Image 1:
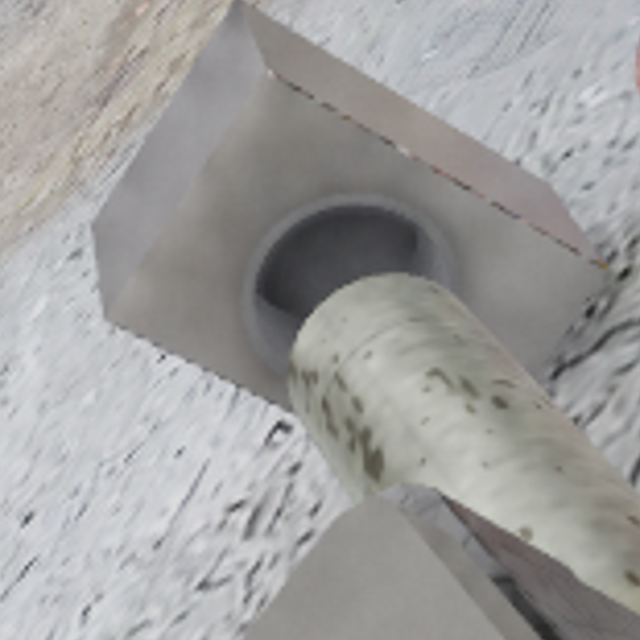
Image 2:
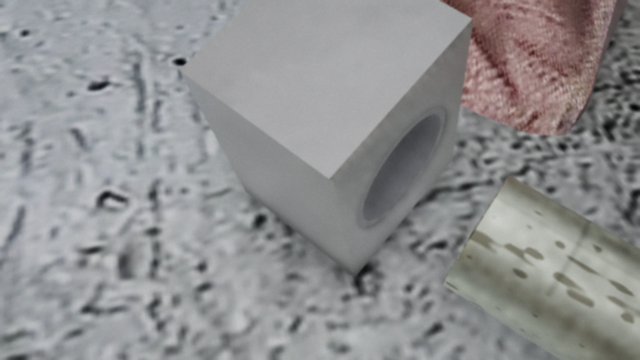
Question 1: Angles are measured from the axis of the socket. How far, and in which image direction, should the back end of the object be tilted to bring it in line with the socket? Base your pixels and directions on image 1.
7° to the left
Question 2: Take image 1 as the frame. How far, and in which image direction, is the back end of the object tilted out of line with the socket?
7° to the right
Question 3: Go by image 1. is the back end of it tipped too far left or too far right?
right
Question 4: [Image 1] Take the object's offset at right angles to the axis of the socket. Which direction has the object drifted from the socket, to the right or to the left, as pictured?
It has drifted to the right.
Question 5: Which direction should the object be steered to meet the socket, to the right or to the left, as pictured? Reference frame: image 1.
It should be steered to the left.
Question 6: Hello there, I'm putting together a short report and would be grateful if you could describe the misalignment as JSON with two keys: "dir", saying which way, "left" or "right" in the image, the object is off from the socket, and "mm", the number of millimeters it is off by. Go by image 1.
{"dir": "right", "mm": 0.7}
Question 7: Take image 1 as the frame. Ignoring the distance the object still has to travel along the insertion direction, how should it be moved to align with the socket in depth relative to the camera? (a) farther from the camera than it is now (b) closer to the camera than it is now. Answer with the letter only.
b
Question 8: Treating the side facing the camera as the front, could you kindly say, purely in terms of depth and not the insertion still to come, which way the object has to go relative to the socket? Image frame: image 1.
Toward the front
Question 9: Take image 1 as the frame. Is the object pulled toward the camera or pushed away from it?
pushed
